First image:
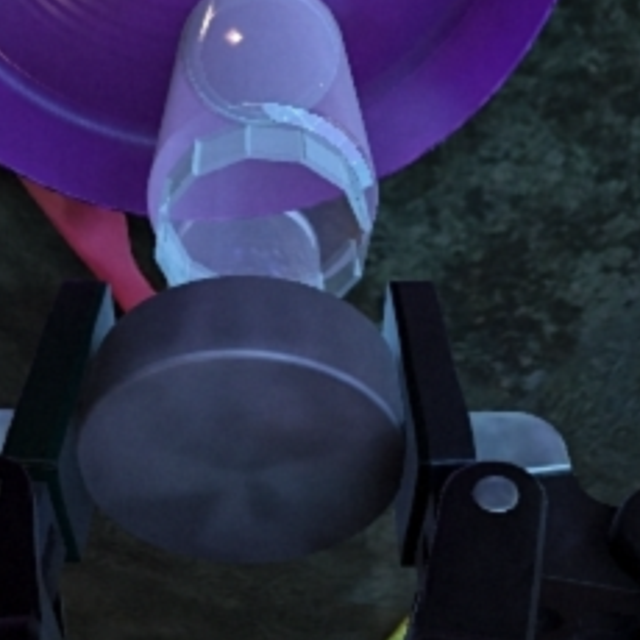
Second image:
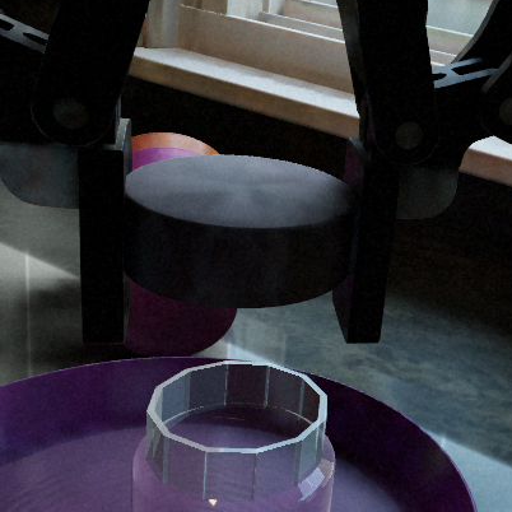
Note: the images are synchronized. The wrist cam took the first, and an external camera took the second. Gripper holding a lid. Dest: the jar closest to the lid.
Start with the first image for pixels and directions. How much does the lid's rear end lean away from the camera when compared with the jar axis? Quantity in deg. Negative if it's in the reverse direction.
1

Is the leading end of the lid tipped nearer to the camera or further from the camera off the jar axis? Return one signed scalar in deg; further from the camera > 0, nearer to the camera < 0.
-1

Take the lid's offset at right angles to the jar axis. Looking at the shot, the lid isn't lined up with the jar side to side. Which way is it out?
Left

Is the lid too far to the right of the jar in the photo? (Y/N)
N

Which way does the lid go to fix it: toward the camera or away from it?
Toward the camera, 2.5 mm.
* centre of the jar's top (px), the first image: (262, 246)
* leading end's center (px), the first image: (244, 393)
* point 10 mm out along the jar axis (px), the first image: (262, 280)
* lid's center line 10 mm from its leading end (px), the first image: (241, 445)
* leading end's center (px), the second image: (239, 259)
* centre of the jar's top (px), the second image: (241, 402)
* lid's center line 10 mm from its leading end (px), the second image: (241, 212)
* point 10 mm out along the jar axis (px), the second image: (243, 361)
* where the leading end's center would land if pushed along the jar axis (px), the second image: (230, 409)
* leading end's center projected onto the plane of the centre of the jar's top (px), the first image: (249, 258)

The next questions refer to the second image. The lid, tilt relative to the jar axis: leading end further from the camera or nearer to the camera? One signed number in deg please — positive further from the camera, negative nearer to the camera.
1
